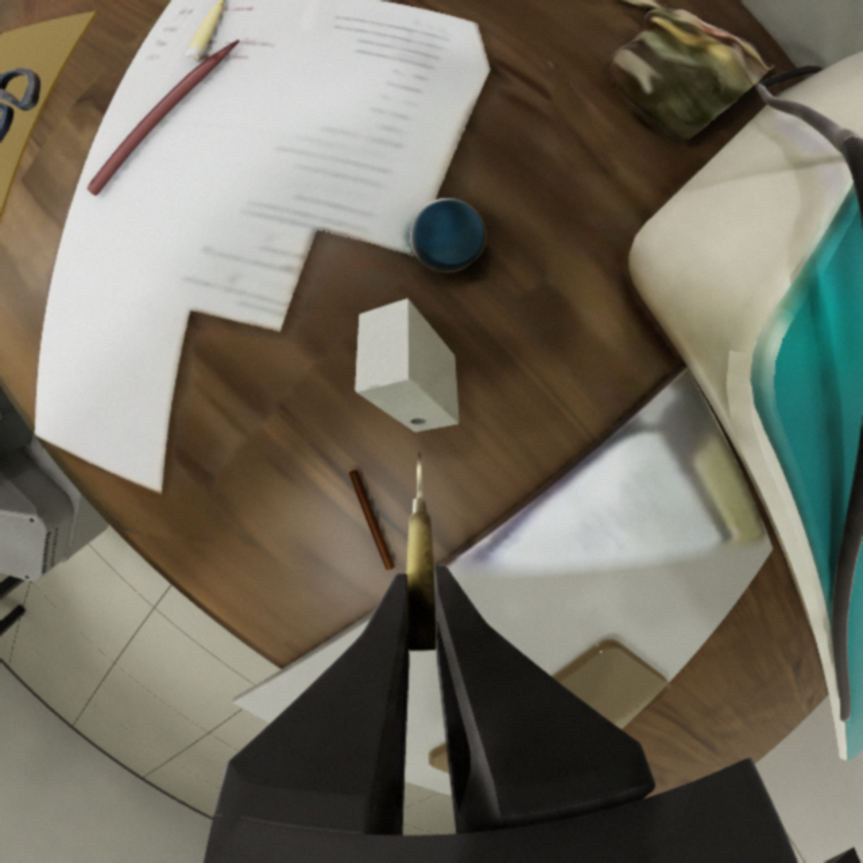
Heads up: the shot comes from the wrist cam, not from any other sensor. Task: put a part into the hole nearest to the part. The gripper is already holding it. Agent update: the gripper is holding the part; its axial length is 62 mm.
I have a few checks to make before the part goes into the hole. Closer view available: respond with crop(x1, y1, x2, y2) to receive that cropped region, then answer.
crop(300, 330, 510, 540)
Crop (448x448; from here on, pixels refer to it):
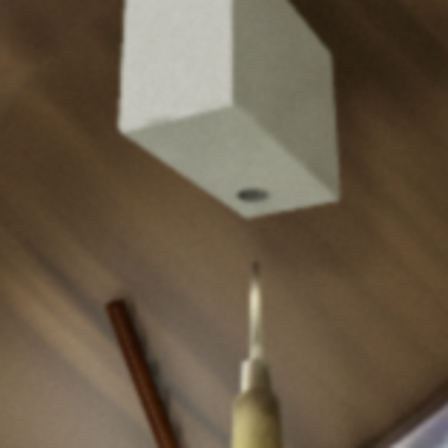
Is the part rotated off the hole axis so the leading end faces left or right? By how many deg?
0 degrees
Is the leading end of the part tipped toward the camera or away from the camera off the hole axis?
Away
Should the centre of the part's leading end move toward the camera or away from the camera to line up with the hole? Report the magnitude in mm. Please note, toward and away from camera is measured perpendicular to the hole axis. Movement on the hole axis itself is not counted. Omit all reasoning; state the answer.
Away, 6.9 mm
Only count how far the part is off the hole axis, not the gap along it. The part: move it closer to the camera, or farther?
Farther
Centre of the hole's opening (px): [253, 195]
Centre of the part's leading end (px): [255, 260]
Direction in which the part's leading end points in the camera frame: [-0.03, -0.85, 0.52]
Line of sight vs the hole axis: 68 degrees
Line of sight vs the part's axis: 61 degrees
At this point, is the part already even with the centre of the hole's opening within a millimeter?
No
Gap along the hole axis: 13.2 mm
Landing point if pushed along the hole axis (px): [253, 179]
